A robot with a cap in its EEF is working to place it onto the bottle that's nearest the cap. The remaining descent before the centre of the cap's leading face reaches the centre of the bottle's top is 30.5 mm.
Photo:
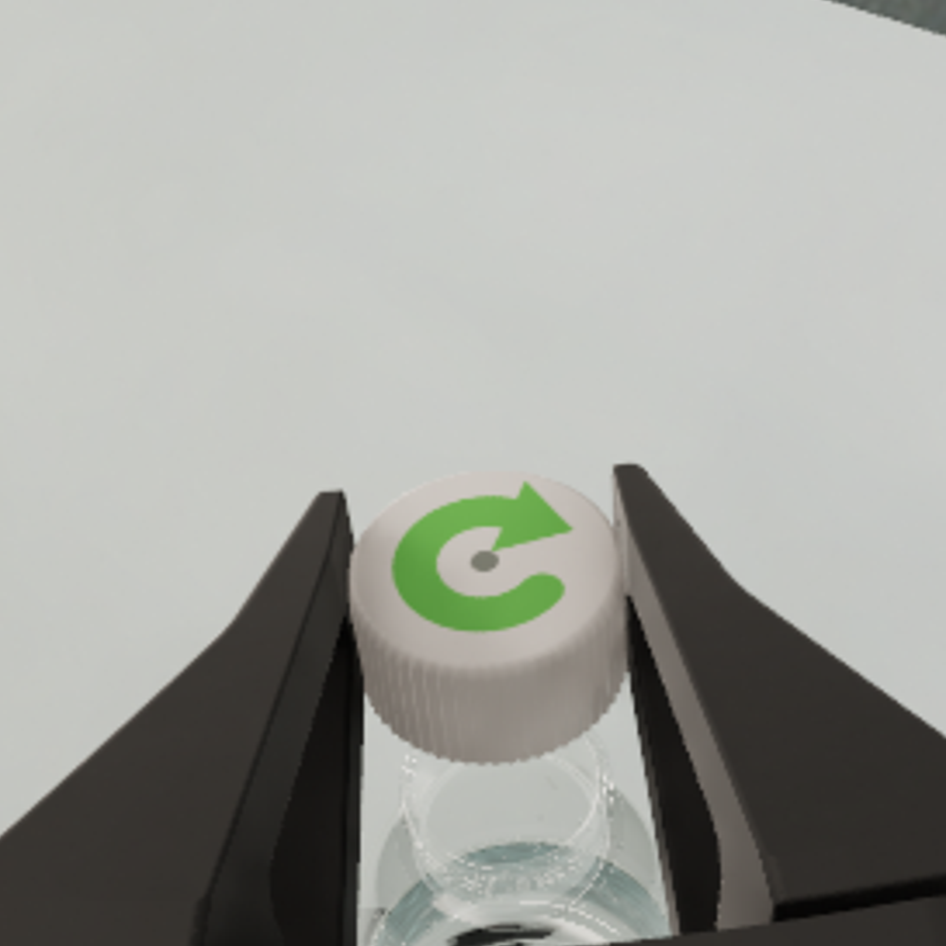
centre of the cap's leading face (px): (494, 656)
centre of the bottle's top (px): (505, 779)
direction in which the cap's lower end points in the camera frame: [0.12, 0.86, 0.50]
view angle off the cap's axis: 38.7 degrees
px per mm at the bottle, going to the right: 7.5
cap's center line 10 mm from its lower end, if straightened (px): (490, 614)
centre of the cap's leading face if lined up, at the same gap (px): (494, 676)
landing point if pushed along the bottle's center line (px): (504, 762)
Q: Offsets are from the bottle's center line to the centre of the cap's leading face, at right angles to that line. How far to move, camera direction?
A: 2.7 mm toward the camera.
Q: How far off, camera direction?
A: 2.7 mm too far from the camera.
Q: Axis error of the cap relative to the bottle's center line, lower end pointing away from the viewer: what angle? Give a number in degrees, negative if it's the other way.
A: -9.9
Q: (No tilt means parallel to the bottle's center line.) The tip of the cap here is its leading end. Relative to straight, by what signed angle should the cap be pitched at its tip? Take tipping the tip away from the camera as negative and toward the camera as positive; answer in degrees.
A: -9.9°
